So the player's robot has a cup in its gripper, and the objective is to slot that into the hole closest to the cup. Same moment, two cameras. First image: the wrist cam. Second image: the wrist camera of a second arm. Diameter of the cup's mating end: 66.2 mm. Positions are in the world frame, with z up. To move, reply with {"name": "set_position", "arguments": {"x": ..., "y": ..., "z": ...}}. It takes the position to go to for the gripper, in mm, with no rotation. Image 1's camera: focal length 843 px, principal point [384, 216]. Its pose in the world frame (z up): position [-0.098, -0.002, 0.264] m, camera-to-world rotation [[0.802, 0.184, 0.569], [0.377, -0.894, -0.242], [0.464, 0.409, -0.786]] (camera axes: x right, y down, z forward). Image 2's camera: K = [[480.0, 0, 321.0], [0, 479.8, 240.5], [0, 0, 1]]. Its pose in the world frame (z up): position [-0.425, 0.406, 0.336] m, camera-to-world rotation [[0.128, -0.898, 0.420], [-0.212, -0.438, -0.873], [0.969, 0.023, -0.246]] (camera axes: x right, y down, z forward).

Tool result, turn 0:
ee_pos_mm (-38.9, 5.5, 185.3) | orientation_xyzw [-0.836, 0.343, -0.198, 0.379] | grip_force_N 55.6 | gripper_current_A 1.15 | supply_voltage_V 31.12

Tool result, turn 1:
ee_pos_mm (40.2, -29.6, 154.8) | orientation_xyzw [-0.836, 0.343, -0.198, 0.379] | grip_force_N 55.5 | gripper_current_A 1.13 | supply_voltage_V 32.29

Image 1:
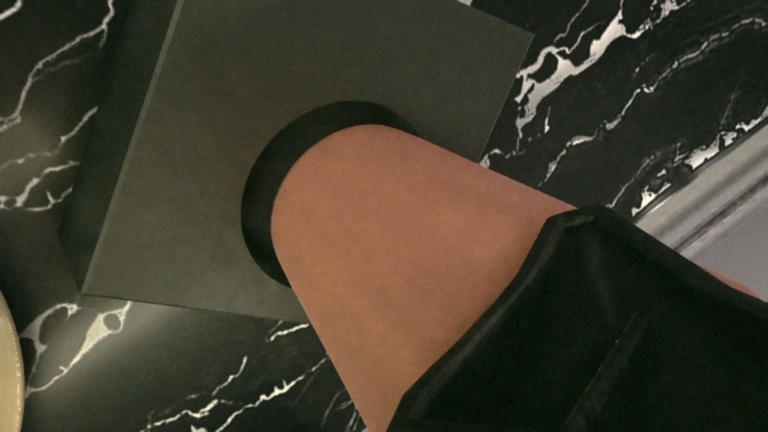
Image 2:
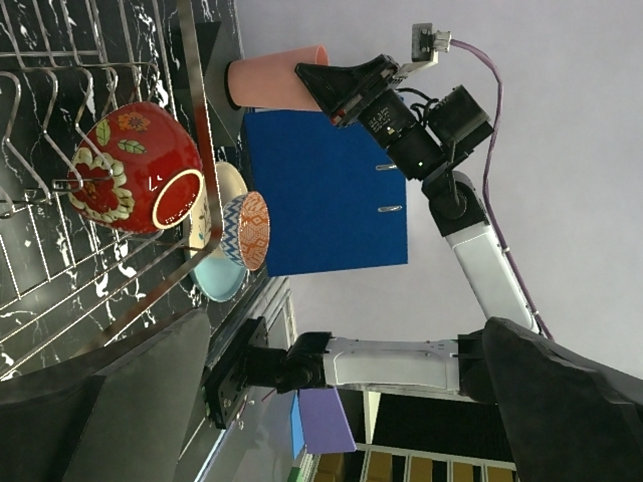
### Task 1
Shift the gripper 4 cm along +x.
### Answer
{"name": "set_position", "arguments": {"x": 80.2, "y": -29.6, "z": 154.8}}
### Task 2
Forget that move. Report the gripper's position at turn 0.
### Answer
(-38.9, 5.5, 185.3)
